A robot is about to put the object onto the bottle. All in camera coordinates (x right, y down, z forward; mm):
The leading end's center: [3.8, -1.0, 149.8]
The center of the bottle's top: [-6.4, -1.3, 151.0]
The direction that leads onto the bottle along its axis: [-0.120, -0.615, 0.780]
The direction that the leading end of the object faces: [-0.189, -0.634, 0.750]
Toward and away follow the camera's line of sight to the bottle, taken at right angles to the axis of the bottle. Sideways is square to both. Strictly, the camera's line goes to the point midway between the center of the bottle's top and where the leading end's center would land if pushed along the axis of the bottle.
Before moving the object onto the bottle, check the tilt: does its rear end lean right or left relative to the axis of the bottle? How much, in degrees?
right, 4°
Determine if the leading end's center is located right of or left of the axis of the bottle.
right
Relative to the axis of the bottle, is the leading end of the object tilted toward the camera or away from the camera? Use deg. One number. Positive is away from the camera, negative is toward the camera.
-2
